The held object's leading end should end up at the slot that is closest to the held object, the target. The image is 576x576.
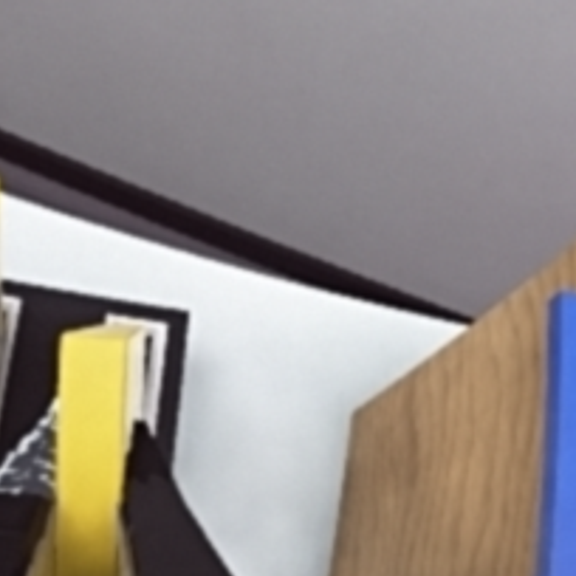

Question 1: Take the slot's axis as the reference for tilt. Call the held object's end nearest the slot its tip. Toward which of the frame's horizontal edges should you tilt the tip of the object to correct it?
Toward the bottom edge

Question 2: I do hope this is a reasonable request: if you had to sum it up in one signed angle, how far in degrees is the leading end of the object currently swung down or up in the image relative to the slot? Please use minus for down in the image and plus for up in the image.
+20°

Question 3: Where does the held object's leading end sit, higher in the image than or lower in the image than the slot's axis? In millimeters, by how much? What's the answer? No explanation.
lower, 4 mm

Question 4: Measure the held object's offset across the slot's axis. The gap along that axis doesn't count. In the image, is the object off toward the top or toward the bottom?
Bottom

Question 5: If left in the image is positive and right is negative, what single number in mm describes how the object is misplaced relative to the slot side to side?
+2 mm

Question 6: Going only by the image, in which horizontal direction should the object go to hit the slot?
Rightward

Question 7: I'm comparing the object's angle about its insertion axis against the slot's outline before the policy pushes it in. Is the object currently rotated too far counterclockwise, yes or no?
Yes.

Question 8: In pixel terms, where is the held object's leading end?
(124, 406)

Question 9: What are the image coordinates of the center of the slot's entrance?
(125, 405)

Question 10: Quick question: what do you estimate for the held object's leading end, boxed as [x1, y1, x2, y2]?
[104, 323, 145, 487]

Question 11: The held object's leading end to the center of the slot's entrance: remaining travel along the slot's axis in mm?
Unclear from nearly end-on: about 10 to 32 mm. A look from the side would settle it.

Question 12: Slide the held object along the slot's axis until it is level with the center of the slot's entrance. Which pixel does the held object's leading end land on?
(117, 422)
